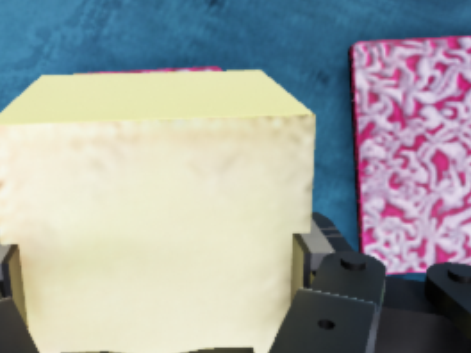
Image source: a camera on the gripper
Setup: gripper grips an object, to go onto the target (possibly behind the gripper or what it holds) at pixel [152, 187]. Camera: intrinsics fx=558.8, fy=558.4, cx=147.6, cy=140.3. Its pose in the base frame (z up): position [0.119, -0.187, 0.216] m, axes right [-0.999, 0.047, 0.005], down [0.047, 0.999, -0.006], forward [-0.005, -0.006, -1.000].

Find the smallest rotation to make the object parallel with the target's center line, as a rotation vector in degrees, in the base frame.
[16, -1, 0]
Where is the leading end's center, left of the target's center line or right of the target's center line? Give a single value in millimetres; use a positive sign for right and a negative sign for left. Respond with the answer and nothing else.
0.8
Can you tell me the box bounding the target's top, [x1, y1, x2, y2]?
[68, 65, 236, 308]
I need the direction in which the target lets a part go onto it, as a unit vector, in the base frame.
[0.00, 0.00, -1.00]
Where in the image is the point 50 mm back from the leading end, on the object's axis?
x=158, y=246
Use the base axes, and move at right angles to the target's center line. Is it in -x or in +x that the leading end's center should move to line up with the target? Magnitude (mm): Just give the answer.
+x, 1.0 mm
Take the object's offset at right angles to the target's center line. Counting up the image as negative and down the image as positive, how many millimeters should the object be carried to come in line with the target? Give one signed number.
+3.9 mm
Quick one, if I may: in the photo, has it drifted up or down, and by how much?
Up, 3.9 mm
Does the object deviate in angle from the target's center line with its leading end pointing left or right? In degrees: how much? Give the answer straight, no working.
0°
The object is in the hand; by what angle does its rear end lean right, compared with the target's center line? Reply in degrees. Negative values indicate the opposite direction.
0
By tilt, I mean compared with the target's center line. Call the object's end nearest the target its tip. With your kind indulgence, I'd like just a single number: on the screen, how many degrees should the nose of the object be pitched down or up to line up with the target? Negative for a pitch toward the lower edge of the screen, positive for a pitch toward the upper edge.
-16°
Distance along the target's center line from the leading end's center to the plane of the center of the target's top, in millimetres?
Unclear from nearly end-on: probably 11 to 33 mm. A look from the side would help.
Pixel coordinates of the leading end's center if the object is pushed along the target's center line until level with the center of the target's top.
x=154, y=176
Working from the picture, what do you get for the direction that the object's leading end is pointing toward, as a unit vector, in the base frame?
[-0.02, -0.28, -0.96]
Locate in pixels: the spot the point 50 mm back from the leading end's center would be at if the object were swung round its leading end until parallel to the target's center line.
x=159, y=192
